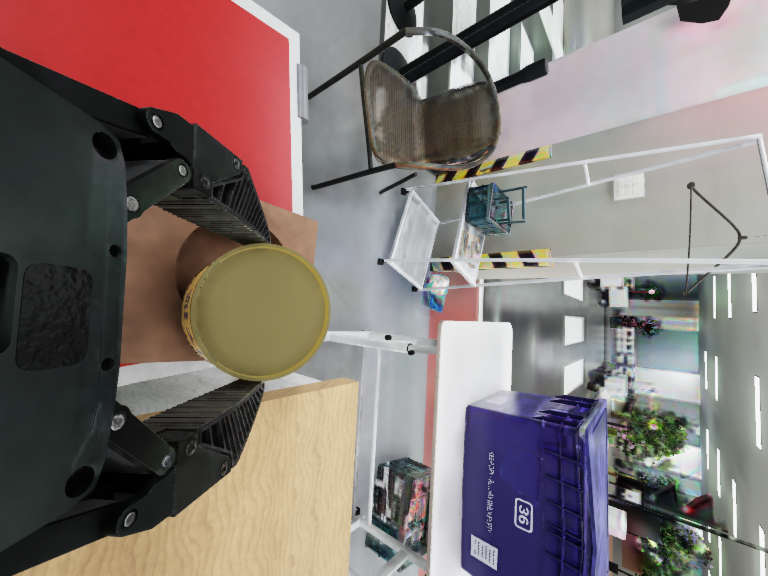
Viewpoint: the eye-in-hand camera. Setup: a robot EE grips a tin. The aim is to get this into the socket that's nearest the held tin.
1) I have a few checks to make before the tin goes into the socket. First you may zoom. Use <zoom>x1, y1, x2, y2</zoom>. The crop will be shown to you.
<zoom>70, 160, 420, 510</zoom>
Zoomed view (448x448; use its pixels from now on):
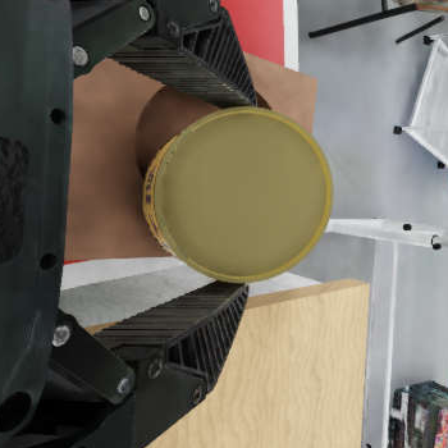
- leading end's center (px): x=229, y=194
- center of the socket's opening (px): x=219, y=146
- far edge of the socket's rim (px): x=283, y=150
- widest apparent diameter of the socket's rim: 151 px
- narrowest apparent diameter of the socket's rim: 145 px
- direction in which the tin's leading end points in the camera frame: [-0.63, 0.07, 0.78]
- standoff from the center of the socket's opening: 8 mm
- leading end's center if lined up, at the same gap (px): x=227, y=146
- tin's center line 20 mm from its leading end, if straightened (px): x=249, y=196
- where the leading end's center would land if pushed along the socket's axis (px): x=221, y=193
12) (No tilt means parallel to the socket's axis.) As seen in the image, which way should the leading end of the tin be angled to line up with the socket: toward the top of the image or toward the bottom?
top
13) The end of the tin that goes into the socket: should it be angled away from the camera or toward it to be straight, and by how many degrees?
Toward the camera, 10.9°
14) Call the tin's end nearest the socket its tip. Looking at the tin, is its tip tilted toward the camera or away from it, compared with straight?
away
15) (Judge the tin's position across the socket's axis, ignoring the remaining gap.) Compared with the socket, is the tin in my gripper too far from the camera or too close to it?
It's too far from the camera.
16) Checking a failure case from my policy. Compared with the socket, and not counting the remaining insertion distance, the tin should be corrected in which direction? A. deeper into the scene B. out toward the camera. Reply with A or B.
B
